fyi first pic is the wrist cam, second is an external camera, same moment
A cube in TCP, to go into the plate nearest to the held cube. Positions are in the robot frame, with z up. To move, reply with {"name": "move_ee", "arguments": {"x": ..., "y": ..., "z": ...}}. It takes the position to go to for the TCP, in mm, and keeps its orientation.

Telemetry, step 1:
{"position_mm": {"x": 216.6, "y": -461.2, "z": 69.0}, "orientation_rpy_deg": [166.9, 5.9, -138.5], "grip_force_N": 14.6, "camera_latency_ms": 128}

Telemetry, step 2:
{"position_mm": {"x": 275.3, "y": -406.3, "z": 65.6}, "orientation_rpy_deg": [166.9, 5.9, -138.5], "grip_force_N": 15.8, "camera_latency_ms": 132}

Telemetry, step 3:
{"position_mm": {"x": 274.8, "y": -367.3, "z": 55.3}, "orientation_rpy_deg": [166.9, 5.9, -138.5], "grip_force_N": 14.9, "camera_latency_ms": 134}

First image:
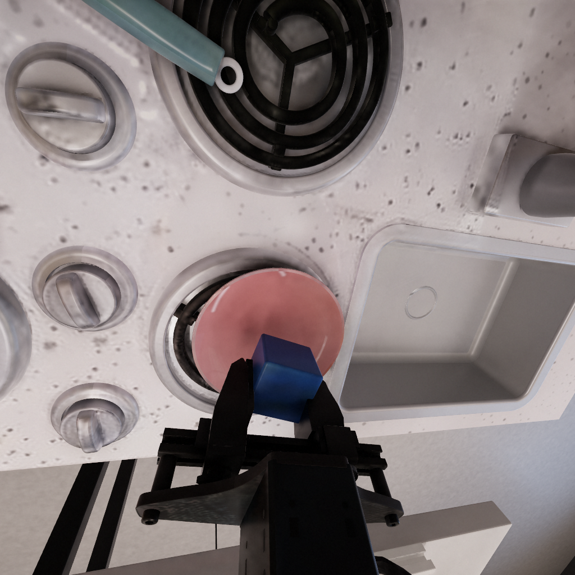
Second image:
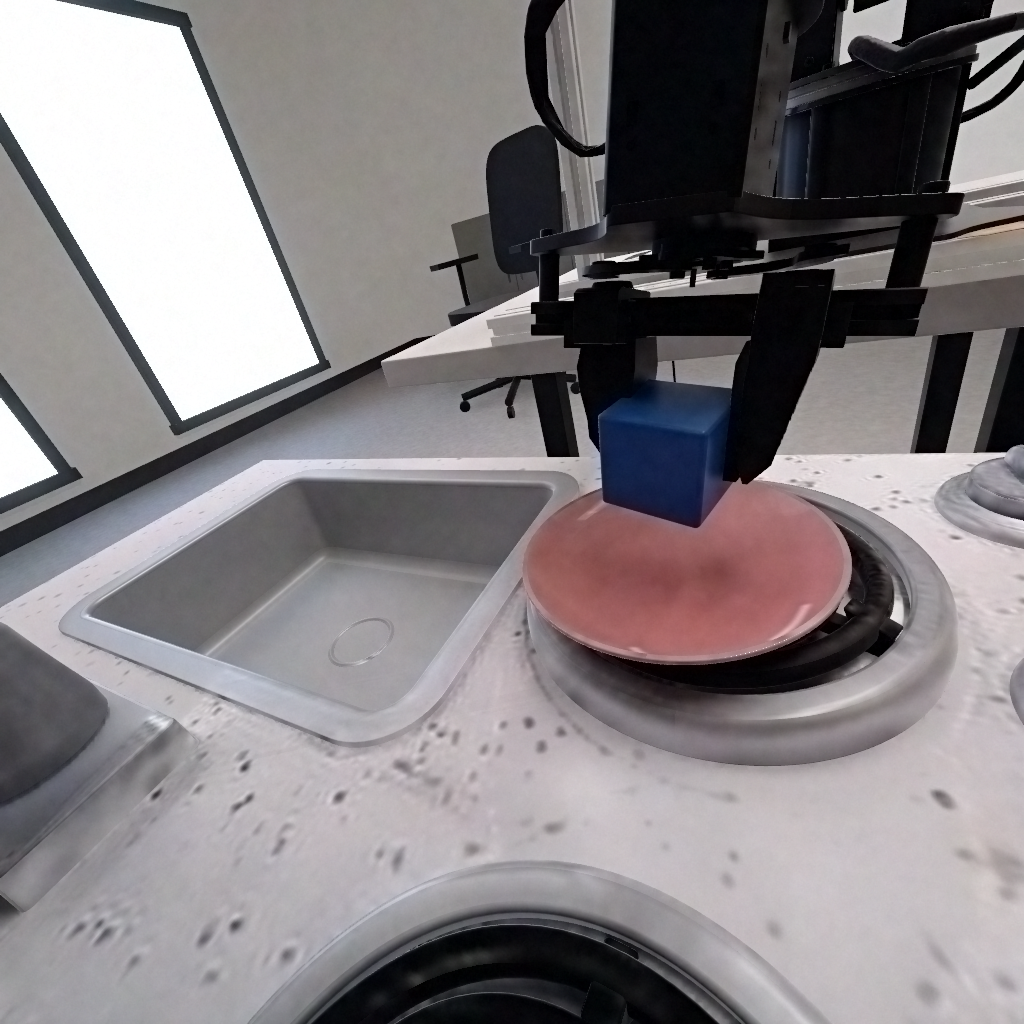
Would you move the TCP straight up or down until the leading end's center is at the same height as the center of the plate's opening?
{"name": "move_ee", "arguments": {"x": 274.8, "y": -367.3, "z": 36.2}}
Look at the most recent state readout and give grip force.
14.9 N
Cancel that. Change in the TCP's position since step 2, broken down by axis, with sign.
{"x": -0.5, "y": 39.0, "z": -10.3}
